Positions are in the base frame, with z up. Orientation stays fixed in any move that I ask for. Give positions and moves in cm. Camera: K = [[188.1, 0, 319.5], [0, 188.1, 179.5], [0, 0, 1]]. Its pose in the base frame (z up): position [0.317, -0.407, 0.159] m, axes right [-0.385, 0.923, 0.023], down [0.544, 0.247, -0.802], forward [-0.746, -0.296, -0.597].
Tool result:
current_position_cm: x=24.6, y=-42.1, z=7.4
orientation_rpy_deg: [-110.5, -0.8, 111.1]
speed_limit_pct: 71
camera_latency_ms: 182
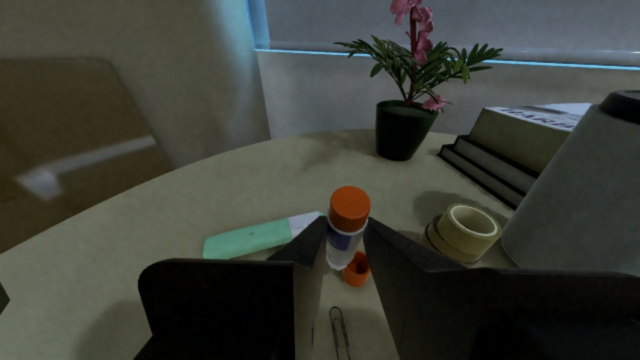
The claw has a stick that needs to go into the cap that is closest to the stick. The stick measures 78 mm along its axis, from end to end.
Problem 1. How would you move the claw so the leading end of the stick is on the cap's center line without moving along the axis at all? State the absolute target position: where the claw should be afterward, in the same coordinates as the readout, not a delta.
x=23.9, y=-40.6, z=7.4
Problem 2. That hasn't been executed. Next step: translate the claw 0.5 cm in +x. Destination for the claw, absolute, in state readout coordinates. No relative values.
x=25.1, y=-42.1, z=7.4
